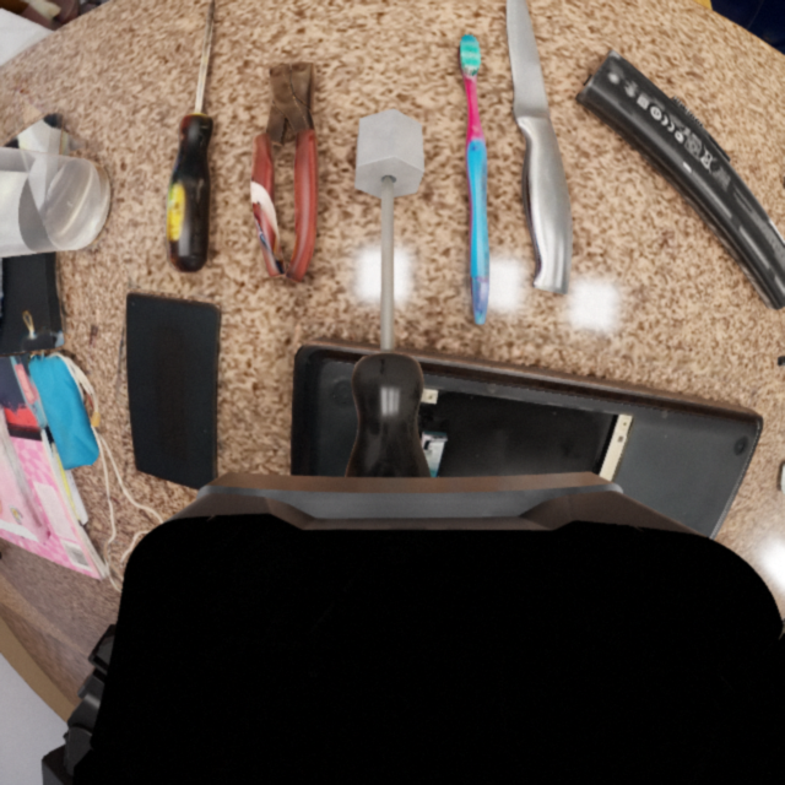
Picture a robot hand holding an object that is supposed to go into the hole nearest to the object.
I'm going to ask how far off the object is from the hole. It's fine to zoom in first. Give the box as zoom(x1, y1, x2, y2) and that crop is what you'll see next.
zoom(310, 120, 440, 250)
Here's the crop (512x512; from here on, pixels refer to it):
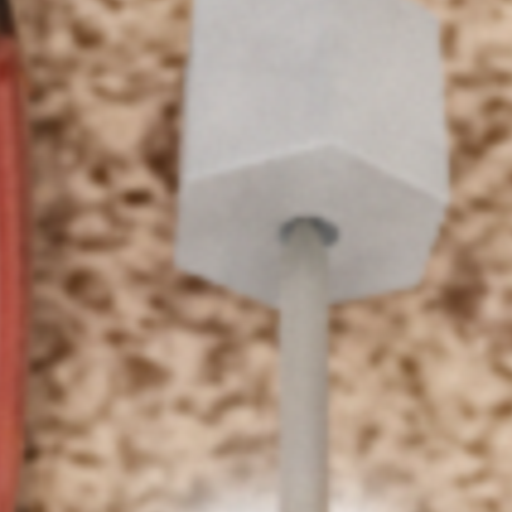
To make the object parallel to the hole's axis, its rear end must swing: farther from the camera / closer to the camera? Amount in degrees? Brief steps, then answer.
If it were straight, the object would be seen about 52° from end-on
It's seen about 53° from end-on
Its rear end leans 53 - 52 = 1° farther from the camera, so its leading end points closer to the camera
Answer: 1 deg closer
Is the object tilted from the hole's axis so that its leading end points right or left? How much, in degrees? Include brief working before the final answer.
Leading end at [304, 220]
30 mm back along its center line: [304, 459]
If it were straight, that would be at [304, 455]
The difference has a component of 0.0 px right
At about 10.18 px/mm, that's 0.0 / 10.18 = 0.0 mm
Its rear end leans asin(0.0 / 30) = 0° that way
Answer: 0 deg
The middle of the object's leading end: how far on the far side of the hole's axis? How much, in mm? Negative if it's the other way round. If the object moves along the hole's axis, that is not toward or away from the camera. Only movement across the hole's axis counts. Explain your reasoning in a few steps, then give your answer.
Leading end at [304, 220], hole at [308, 234]
Gap along the axis ≈ 0.7 mm
Pushed straight in, it lands at [304, 215]
Its miss has a component of 18.7 px closer to the camera
Scale that way ≈ 5.5 px/mm
Offset = 18.7 / 5.5 = 3.4 mm
Answer: -3.4
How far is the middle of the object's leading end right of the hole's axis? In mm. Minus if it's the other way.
-0.4
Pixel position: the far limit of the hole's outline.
[308, 252]
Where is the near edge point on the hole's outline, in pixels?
[308, 216]
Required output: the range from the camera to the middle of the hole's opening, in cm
17.6 cm
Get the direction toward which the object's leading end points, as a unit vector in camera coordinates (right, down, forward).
[-0.01, -1.00, 0.10]
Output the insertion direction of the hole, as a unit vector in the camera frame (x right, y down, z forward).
[-0.01, -0.99, 0.12]
